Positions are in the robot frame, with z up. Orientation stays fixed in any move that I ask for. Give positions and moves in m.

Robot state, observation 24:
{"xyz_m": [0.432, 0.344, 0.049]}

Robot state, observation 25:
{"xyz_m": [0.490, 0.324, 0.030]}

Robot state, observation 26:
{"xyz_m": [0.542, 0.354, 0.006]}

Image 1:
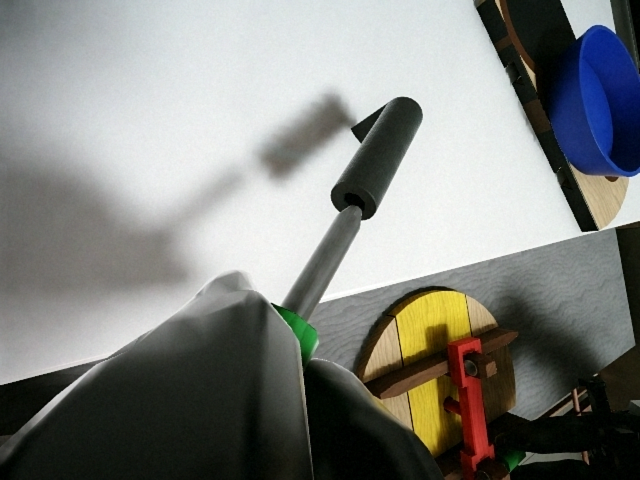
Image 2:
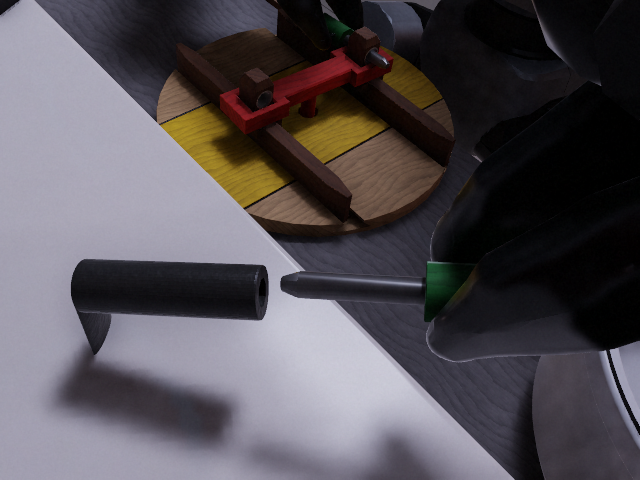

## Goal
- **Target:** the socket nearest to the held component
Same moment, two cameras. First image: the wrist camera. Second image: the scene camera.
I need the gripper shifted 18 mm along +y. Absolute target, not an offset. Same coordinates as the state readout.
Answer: [0.542, 0.372, 0.006]
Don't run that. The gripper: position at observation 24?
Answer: [0.432, 0.344, 0.049]
